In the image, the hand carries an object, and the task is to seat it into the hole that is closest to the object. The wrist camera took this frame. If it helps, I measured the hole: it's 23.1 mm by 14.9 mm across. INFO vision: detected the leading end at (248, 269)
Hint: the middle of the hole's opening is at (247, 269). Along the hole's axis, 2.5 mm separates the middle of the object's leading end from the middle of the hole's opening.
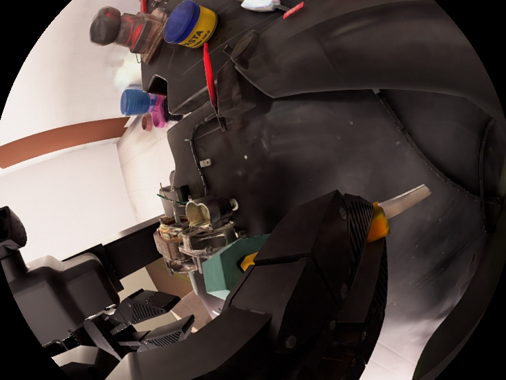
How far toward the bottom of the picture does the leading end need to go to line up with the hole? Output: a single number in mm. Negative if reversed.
-1.1
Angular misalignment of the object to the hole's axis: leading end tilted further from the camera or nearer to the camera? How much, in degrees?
nearer, 13°
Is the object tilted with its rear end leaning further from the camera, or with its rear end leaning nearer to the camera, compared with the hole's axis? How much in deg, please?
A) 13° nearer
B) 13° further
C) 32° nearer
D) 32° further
B
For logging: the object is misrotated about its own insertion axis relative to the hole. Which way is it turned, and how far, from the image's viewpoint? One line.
counterclockwise 8 degrees
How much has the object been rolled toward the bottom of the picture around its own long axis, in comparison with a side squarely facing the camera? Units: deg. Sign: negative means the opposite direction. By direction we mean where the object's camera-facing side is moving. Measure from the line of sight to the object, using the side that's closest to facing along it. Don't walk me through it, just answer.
33
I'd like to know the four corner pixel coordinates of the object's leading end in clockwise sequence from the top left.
(244, 256), (257, 273), (252, 283), (239, 266)
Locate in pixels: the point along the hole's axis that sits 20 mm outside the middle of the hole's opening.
(262, 263)
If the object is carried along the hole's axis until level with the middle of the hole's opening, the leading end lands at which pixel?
(246, 270)
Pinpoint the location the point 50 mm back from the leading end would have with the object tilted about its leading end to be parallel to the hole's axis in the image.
(293, 253)
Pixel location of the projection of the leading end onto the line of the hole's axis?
(249, 268)
